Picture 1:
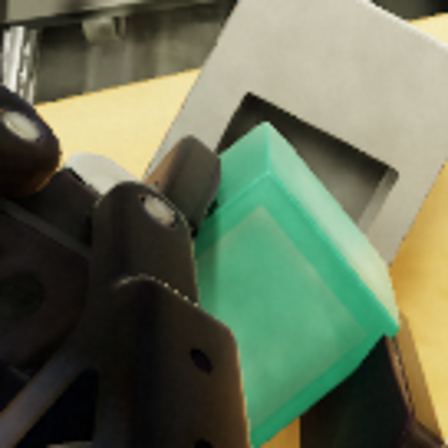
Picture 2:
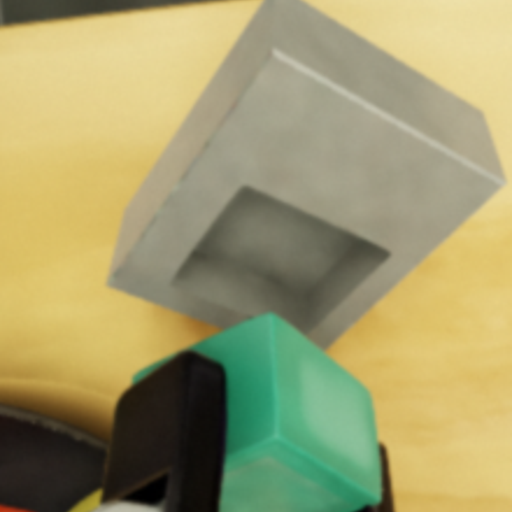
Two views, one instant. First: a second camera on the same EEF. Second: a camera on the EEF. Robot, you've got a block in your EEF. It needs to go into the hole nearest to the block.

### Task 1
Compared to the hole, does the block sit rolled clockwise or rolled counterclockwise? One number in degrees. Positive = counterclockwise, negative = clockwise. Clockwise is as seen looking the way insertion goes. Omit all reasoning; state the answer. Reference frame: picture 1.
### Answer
-23
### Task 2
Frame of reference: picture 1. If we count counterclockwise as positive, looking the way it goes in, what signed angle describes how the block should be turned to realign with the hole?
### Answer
23°
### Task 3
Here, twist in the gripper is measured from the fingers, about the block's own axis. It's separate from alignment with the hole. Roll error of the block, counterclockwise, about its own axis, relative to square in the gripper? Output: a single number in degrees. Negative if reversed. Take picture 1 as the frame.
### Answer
-10
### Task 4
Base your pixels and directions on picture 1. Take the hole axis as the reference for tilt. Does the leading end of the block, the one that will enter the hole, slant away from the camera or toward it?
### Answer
toward
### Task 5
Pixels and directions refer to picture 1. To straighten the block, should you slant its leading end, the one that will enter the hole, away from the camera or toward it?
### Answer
away
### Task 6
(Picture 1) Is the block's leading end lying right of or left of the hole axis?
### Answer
Left
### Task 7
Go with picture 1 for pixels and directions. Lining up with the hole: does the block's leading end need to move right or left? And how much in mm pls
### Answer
Right, 4.4 mm
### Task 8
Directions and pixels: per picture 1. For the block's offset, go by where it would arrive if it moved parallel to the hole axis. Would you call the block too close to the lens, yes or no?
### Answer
Yes
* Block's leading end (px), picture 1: [256, 246]
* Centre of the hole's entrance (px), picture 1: [284, 203]
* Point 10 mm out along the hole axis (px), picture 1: [283, 217]
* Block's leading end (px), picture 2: [255, 381]
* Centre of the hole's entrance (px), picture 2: [278, 268]
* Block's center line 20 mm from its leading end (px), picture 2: [254, 480]
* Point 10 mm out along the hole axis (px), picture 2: [277, 301]
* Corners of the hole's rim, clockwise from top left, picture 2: [244, 181], [393, 252], [305, 337], [164, 283]
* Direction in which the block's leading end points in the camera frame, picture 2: [-0.07, -0.71, 0.70]
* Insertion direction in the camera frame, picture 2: [-0.05, -0.68, 0.73]
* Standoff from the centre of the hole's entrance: 32.2 mm
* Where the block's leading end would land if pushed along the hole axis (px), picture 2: [260, 262]
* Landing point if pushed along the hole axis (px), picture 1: [266, 194]
